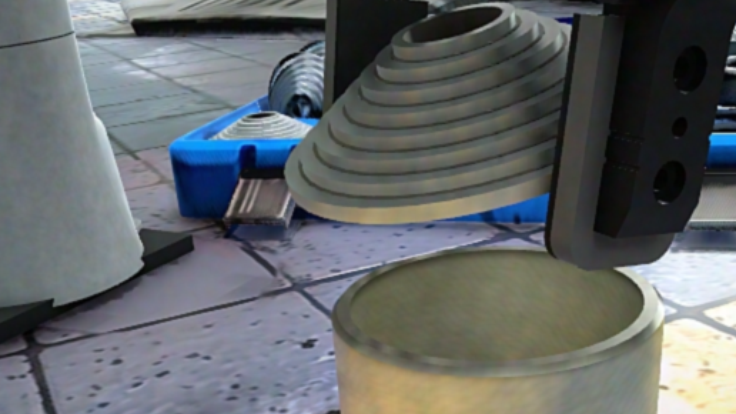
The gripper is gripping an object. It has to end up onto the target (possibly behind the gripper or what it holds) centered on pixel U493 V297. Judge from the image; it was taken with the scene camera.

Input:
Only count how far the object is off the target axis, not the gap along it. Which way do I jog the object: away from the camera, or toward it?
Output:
away
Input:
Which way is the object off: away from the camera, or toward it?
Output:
toward
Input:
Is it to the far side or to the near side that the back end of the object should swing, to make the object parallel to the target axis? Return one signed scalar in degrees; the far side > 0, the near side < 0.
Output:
8
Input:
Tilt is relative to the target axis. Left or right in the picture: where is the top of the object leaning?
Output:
Left
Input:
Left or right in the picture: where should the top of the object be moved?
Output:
Right
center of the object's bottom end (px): x=474, y=133
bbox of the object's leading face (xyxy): [290, 60, 679, 226]
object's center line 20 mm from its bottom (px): x=453, y=29
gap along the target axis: 35 mm
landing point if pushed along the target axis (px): x=478, y=301
